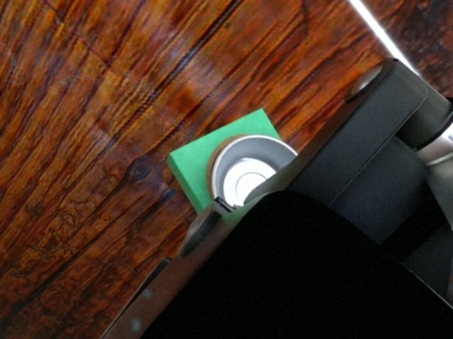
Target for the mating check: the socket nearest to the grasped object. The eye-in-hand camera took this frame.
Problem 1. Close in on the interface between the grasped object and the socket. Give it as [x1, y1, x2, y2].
[170, 110, 350, 290]
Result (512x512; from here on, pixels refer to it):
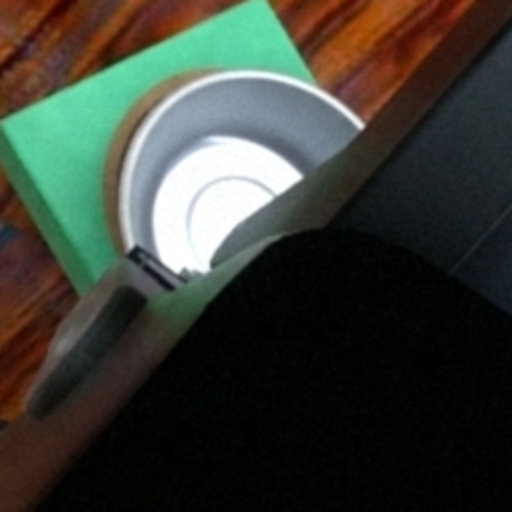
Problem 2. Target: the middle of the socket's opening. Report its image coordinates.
(232, 195)
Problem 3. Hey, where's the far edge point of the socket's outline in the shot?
(327, 167)
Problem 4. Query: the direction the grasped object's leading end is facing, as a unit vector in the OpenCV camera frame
[-0.29, 0.32, 0.90]
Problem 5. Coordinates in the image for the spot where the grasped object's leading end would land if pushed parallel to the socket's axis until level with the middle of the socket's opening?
(233, 233)
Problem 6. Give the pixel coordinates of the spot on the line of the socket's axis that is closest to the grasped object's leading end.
(239, 192)
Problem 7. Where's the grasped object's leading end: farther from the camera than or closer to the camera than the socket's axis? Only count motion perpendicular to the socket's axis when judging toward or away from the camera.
closer
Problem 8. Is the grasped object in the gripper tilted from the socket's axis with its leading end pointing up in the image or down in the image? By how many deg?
7 deg down
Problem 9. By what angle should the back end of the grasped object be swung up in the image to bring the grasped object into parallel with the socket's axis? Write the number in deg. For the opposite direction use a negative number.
-7
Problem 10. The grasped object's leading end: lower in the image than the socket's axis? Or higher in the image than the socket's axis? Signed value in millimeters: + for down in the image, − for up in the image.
10.2
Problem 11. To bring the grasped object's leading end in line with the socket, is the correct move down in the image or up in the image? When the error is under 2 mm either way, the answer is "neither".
up
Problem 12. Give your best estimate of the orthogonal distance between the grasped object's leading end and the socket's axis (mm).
10.8
